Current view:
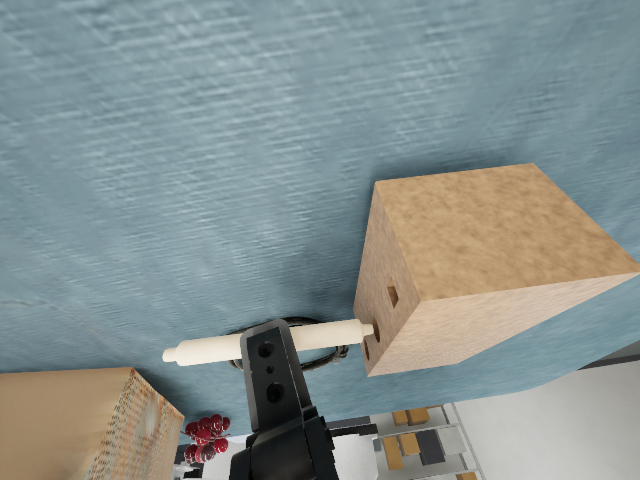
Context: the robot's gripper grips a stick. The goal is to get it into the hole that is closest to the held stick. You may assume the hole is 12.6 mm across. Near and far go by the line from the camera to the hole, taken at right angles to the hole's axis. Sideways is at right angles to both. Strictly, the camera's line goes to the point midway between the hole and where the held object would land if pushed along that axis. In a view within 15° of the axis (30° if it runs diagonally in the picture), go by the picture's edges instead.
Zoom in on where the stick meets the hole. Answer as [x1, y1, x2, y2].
[310, 270, 430, 390]
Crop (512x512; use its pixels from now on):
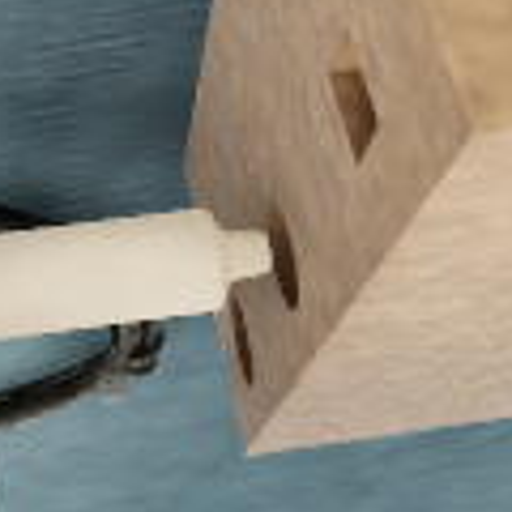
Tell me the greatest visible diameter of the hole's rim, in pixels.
118 px
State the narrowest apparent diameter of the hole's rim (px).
22 px
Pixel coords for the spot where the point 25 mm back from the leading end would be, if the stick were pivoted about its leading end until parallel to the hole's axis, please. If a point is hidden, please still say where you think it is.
(51, 281)
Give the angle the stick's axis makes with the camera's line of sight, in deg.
78 degrees
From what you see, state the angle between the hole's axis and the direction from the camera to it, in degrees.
78 degrees
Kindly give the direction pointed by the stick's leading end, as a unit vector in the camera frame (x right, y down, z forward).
[0.99, -0.11, 0.04]
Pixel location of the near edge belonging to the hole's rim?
(293, 251)
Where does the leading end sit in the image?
(268, 251)
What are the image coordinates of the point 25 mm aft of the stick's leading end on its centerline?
(51, 278)
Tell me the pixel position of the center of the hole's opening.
(281, 252)
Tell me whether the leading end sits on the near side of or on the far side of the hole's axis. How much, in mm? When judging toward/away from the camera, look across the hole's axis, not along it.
Hard to tell from this view: probably between 3.0 mm to the near side and 7.0 mm to the far side. I'd look again from closer, or from another side.
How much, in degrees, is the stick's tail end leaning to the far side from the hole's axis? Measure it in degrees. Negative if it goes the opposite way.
-1
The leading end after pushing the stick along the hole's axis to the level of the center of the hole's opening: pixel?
(283, 249)
